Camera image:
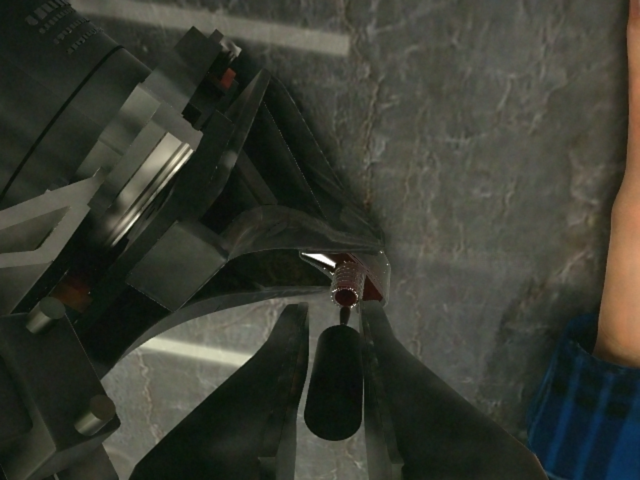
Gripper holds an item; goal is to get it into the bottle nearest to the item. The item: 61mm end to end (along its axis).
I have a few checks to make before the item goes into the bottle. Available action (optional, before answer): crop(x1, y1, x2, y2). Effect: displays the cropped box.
crop(320, 270, 420, 370)
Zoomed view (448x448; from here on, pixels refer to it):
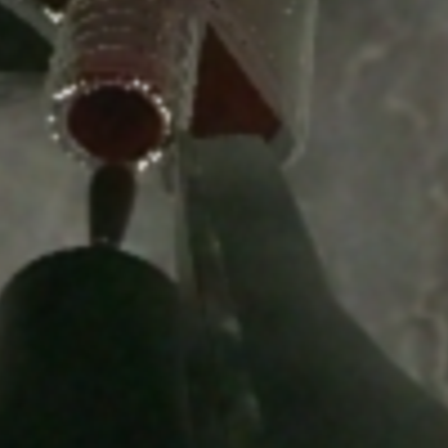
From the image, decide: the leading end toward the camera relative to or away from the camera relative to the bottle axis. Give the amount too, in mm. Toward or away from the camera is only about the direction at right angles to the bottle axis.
Away, 4.6 mm
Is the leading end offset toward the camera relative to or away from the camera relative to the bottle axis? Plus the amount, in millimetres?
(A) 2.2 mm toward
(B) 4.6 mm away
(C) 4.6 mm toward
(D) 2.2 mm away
B
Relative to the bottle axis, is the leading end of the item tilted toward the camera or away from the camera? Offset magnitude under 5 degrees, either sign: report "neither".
Away
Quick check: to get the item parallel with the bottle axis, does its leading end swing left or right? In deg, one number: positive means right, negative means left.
0
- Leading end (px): x=114, y=179
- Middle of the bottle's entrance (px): x=114, y=124
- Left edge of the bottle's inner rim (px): x=67, y=118
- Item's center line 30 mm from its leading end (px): x=91, y=378
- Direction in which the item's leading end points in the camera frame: [0.09, -0.34, 0.94]
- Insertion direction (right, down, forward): [0.12, -0.50, 0.86]
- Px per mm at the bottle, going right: 12.6
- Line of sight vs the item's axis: 27 degrees
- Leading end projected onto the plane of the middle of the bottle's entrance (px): x=115, y=171
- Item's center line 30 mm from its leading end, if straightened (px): x=80, y=438
